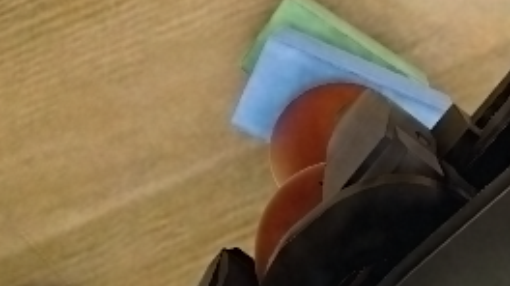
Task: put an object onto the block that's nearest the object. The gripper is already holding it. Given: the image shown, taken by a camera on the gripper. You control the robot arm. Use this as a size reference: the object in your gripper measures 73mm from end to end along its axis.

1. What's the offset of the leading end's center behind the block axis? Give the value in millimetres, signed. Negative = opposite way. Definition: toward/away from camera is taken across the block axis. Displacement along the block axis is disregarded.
6.2

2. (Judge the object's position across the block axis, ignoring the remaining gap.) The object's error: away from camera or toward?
Away from the camera.

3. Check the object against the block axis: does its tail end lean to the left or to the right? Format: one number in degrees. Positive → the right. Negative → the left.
4

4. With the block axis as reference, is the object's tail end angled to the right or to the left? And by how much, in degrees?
right, 4°
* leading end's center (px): [341, 151]
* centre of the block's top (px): [342, 122]
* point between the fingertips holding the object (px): [330, 215]
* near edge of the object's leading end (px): [358, 82]
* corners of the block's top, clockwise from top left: [263, 34], [462, 119], [420, 210], [226, 126]
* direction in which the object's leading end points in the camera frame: [0.03, -0.12, 0.99]
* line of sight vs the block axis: 16°
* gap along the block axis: 6.1 mm
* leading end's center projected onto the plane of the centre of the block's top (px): [343, 144]
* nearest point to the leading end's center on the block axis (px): [340, 128]
